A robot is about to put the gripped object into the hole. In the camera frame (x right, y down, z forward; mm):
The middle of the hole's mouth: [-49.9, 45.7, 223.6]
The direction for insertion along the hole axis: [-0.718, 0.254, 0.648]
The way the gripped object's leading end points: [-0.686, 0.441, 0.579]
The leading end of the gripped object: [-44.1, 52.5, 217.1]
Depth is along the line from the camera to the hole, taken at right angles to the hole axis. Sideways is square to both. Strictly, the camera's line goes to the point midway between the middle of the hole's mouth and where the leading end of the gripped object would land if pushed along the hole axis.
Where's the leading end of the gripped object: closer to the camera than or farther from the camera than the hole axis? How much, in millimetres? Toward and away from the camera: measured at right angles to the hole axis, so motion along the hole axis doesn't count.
Closer, 0.8 mm
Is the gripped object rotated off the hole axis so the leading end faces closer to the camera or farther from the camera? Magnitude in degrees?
Closer, 2°
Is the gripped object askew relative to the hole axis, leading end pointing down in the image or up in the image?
Down
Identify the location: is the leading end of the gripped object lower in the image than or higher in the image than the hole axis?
Lower
